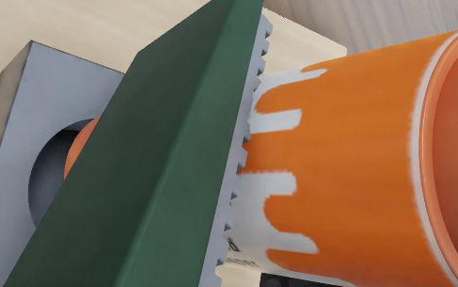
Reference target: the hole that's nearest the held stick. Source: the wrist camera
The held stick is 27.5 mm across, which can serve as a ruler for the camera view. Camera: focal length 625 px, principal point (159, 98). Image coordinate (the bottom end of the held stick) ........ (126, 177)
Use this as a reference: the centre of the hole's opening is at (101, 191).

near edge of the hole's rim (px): (27, 194)
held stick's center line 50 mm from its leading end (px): (303, 171)
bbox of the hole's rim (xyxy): [28, 118, 169, 267]
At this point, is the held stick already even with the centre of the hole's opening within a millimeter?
no
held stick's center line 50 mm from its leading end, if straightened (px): (260, 168)
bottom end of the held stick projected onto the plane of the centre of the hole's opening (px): (116, 177)
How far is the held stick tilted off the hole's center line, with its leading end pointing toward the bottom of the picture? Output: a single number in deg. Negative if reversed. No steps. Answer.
-1
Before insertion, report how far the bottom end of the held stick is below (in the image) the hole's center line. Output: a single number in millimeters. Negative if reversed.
-3
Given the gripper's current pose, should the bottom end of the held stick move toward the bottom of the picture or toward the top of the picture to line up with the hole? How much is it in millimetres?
down, 3 mm
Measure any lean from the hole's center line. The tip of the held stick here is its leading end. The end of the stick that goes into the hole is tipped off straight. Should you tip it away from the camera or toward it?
away
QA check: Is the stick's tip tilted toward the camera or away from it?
The tip is tilted 8° toward the camera.
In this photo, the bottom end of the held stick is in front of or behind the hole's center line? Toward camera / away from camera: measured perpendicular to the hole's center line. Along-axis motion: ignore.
behind
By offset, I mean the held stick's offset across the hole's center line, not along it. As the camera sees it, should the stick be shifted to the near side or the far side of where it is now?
the near side
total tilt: 8°
